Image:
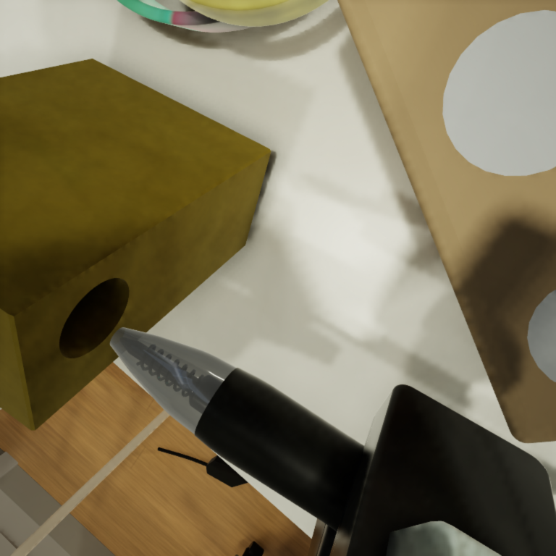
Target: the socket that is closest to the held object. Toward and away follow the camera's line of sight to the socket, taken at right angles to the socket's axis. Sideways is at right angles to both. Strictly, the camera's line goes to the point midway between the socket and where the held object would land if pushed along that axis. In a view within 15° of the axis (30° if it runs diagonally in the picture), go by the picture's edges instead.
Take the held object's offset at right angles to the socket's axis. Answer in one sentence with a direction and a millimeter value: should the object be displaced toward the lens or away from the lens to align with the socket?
It should be displaced 2.1 mm toward the lens.
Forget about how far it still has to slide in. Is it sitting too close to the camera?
No
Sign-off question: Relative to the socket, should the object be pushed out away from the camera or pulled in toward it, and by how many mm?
In toward the camera, 2.1 mm
